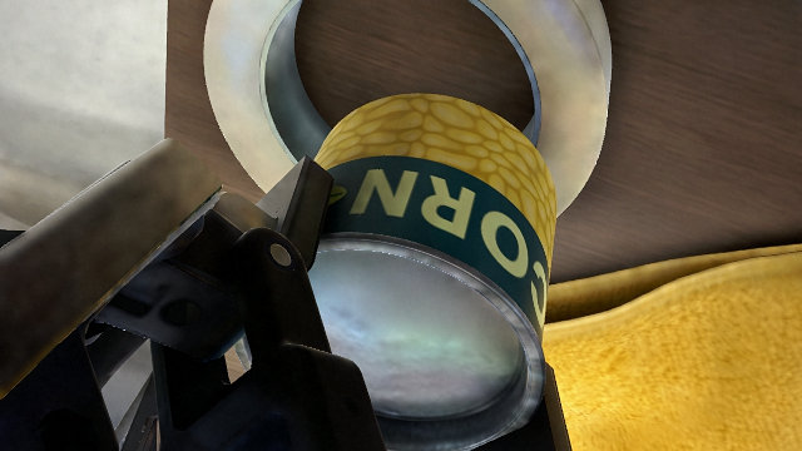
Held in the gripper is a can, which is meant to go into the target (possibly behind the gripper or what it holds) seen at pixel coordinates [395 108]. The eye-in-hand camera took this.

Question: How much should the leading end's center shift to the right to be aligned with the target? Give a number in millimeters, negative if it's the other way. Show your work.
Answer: Leading end at x=432, y=200, target at x=395, y=108
Gap along the axis ≈ 23.7 mm
Pushed straight in, it lands at x=449, y=150
Its miss has a component of 66.2 px to the right
Scale that way ≈ 3.59 px/mm
Offset = 66.2 / 3.59 = 18.4 mm
=> -18.4

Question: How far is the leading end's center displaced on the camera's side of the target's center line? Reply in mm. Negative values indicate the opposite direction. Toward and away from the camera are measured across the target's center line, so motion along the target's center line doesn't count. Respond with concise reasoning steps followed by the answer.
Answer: Leading end at x=432, y=200, target at x=395, y=108
Gap along the axis ≈ 23.7 mm
Pushed straight in, it lands at x=449, y=150
Its miss has a component of 18.4 px further from the camera
Scale that way ≈ 2.98 px/mm
Offset = 18.4 / 2.98 = 6.2 mm
=> -6.2

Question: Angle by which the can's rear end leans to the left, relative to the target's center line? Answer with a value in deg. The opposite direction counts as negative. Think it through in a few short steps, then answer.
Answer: Leading end at x=432, y=200
50 mm back along its center line: x=388, y=341
If it were straight, that would be at x=384, y=340
The difference has a component of 3.6 px to the right
At about 4.72 px/mm, that's 3.6 / 4.72 = 0.8 mm
Its rear end leans asin(0.8 / 50) = 1° that way, so its leading end points to the left
=> -1
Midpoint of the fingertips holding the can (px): x=407, y=279
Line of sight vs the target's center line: 34°
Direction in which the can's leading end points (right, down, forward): [0.22, -0.62, 0.75]
